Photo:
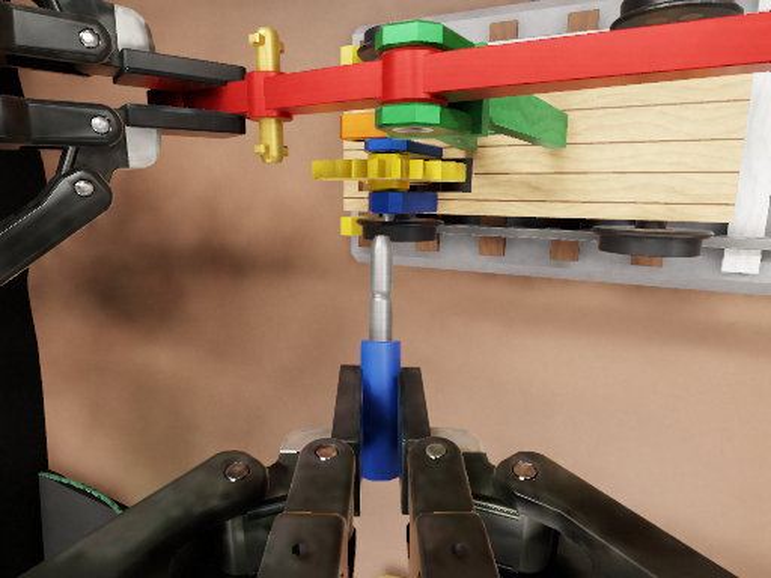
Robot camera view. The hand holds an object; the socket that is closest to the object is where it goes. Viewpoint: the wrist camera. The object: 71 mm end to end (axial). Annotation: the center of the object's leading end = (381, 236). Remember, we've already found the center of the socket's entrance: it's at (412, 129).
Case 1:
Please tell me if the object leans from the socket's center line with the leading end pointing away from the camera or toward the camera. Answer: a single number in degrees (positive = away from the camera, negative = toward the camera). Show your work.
If it were straight, the object would be seen about 95° from end-on
It's seen about 83° from end-on
Its rear end leans 95 - 83 = 12° toward the camera, so its leading end points away from the camera
Answer: 12
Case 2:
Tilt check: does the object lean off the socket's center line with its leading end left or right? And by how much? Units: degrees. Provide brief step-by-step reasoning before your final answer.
Leading end at (381, 236)
50 mm back along its center line: (380, 402)
If it were straight, that would be at (380, 392)
The difference has a component of 0.8 px right
At about 3.22 px/mm, that's 0.8 / 3.22 = 0.2 mm
Its rear end leans asin(0.2 / 50) = 0° that way
Answer: 0°
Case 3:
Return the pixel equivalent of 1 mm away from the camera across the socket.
0.4
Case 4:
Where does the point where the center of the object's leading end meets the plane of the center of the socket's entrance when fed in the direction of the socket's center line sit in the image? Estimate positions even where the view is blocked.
(382, 129)
